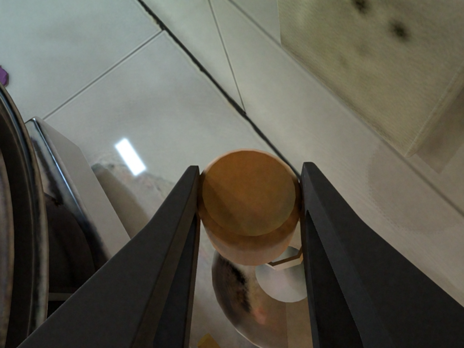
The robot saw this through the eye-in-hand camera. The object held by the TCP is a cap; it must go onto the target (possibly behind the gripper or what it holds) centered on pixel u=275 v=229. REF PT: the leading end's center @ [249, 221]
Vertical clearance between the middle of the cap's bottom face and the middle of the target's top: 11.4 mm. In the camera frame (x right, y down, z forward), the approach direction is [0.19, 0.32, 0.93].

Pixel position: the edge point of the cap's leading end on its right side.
[294, 222]
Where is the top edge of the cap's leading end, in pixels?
[248, 180]
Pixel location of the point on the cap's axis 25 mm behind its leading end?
[253, 195]
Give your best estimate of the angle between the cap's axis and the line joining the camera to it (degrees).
19 degrees
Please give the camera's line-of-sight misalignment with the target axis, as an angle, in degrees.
11 degrees
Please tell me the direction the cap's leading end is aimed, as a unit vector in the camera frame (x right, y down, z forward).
[0.00, 0.44, 0.90]
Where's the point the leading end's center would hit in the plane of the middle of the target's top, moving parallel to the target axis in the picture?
[253, 226]
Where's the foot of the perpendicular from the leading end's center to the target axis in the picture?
[272, 224]
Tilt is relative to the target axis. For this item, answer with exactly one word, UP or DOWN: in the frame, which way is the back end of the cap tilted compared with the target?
UP
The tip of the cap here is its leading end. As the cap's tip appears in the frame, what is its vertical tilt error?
Tip tilted down
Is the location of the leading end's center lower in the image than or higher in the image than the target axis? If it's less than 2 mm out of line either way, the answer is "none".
none
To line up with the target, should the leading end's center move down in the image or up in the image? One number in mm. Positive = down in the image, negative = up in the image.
1.6
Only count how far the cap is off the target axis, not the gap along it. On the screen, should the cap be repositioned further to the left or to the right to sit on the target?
It should be repositioned further to the right.
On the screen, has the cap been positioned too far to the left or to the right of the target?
It has been positioned too far to the left.
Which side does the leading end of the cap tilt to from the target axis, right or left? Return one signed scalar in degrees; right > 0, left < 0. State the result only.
-11
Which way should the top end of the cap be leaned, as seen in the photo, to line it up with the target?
Left
